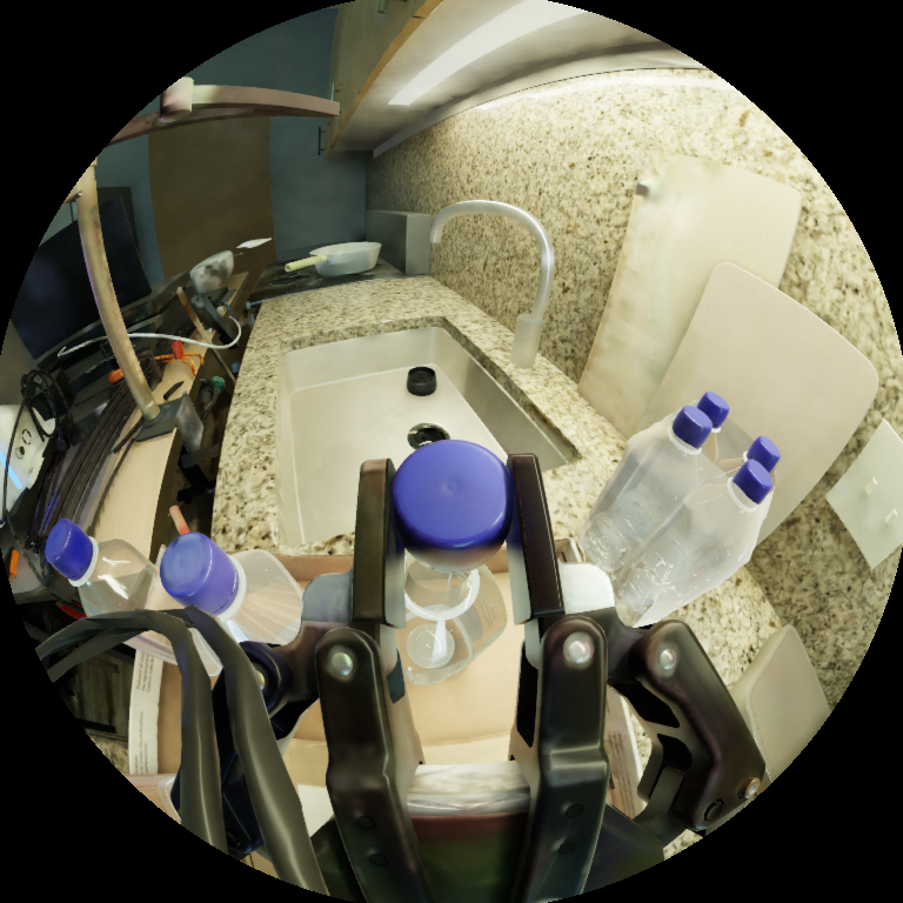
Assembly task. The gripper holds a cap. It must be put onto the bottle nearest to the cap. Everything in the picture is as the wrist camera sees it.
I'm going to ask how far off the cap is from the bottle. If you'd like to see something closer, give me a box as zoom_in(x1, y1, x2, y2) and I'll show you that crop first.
zoom_in(340, 450, 580, 690)
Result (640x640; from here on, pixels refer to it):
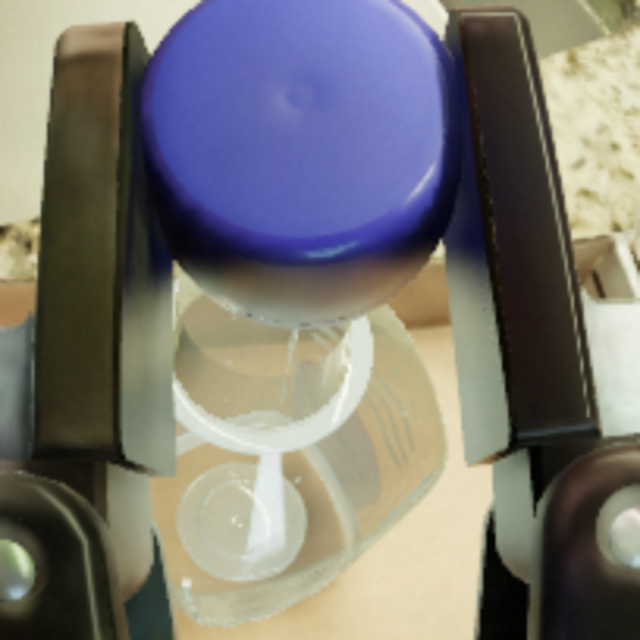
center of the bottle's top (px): (266, 293)
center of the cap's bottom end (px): (302, 195)
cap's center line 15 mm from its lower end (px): (301, 132)
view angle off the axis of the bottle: 26°
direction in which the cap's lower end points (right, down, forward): [0.01, 0.57, 0.82]
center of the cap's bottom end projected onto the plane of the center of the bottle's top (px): (287, 294)
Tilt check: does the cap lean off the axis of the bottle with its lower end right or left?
right
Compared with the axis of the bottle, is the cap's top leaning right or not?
no
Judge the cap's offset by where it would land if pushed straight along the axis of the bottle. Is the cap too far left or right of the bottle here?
right
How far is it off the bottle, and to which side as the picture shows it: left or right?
2.8 mm to the right
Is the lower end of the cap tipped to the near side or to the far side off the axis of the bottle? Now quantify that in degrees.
11° to the far side
